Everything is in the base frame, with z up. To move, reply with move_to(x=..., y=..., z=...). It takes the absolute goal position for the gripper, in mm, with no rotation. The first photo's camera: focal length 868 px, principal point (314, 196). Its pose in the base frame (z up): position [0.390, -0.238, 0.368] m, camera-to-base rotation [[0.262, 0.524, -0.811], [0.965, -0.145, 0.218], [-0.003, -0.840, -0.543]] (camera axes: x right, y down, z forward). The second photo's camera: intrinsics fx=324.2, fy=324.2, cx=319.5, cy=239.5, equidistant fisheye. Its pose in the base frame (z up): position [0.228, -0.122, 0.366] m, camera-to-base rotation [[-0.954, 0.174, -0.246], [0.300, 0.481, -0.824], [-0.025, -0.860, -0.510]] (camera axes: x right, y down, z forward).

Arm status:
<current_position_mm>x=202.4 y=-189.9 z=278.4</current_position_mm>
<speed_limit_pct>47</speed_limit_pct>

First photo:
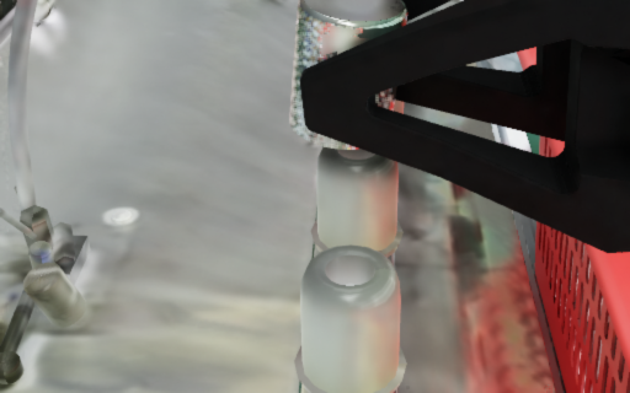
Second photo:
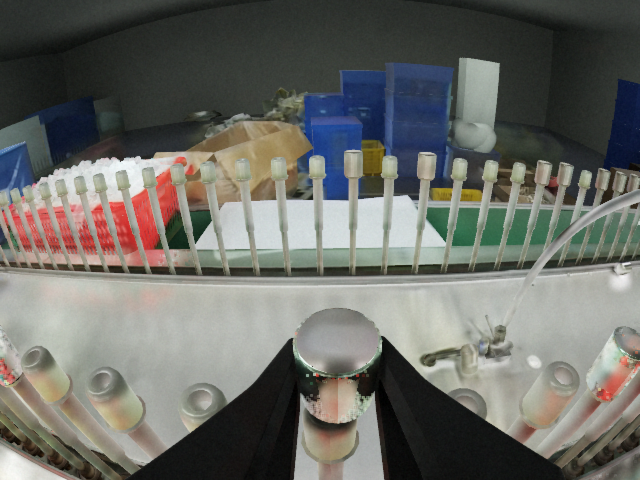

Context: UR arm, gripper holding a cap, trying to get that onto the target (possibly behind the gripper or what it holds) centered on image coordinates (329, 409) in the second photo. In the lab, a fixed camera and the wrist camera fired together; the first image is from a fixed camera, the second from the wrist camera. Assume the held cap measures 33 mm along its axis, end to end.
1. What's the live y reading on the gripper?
-189.9

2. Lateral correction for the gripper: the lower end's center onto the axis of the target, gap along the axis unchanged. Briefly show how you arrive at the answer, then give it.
Now at x=202.4 y=-189.9 z=278.4
Move by x=4.0 y=3.6 z=0.0
x: 202.4 + 4.0 = 206.4
y: -189.9 + 3.6 = -186.3
z: 278.4 + 0.0 = 278.4
So: move_to(x=206.4, y=-186.3, z=278.4)

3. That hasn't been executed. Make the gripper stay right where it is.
move_to(x=202.4, y=-189.9, z=278.4)
